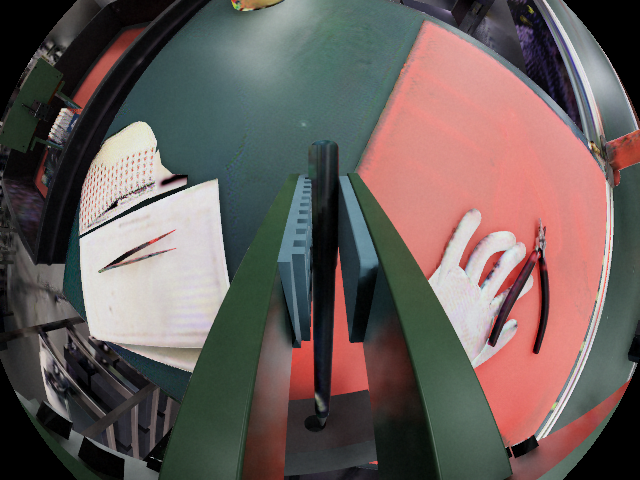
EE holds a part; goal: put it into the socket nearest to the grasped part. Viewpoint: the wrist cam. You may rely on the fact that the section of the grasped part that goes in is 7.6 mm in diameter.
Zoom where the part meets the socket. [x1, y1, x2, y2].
[280, 370, 380, 470]
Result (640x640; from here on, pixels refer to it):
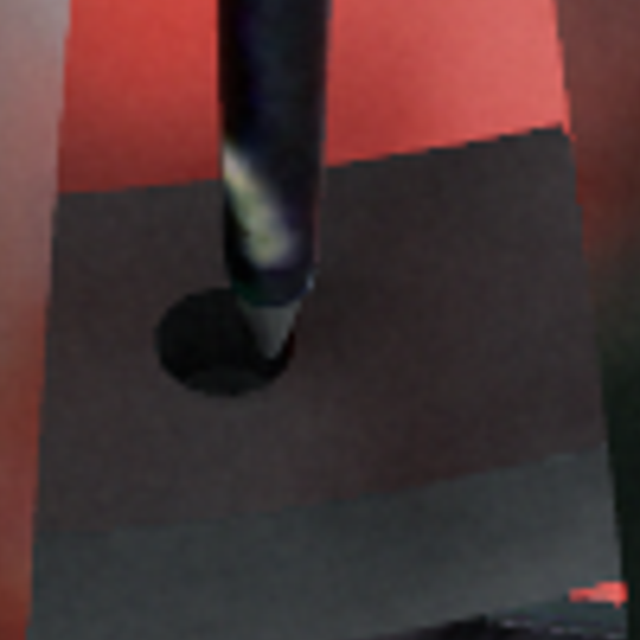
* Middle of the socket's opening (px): [224, 340]
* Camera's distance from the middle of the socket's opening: 15.3 cm
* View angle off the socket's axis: 31°
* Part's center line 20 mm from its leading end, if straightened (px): [271, 235]
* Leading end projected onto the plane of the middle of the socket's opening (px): [269, 364]

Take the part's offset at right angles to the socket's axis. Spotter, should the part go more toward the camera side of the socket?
No

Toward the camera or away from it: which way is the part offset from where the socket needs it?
Toward
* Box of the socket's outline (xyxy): [154, 288, 294, 396]
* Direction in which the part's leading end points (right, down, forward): [0.00, 0.97, 0.26]
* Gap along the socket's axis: 2.7 mm

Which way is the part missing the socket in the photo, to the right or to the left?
It's missing it to the right.

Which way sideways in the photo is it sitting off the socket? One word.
right
